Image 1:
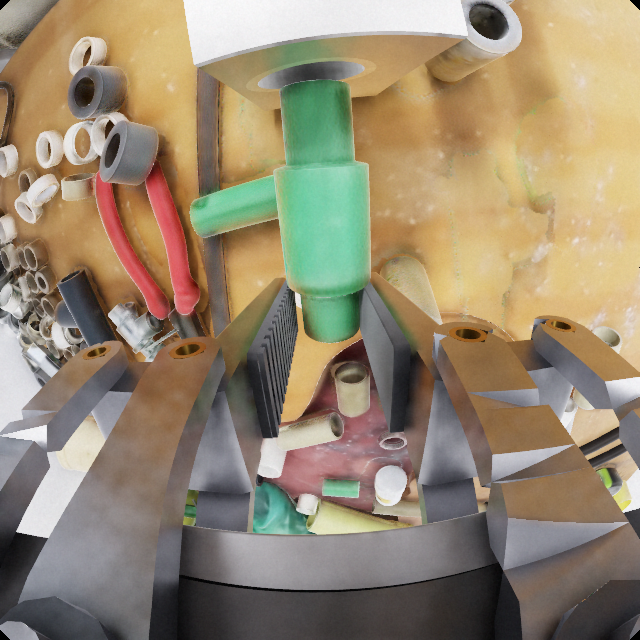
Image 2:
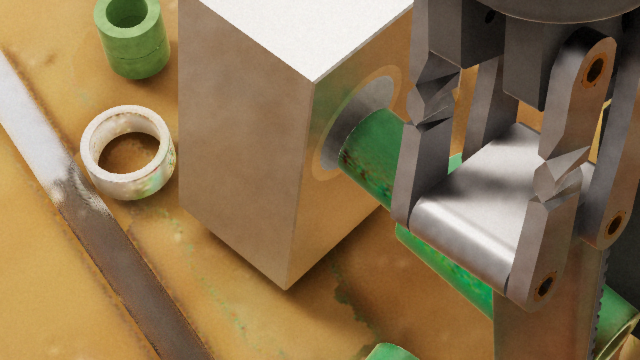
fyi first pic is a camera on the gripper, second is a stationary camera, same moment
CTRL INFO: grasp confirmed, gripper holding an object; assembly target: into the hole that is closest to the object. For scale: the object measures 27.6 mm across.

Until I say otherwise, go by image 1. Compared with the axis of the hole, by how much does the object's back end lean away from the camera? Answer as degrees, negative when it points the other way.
-1

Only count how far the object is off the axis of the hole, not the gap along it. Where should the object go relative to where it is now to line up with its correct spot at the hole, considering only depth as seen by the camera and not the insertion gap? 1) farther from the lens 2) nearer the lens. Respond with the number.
2

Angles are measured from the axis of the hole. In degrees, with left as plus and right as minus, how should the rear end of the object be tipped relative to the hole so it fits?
-5°

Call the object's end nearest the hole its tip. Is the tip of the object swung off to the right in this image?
Yes.
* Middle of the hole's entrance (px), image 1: (311,75)
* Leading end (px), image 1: (314,86)
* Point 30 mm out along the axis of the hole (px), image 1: (328,176)
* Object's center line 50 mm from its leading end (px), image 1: (326,247)
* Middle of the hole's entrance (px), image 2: (357,123)
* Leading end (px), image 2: (364,138)
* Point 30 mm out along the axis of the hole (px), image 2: (450,191)
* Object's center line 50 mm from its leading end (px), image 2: (512,262)
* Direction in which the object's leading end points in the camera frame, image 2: [-0.69, -0.60, 0.40]
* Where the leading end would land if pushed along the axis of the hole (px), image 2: (356,133)
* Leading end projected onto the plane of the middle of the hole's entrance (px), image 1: (313,78)
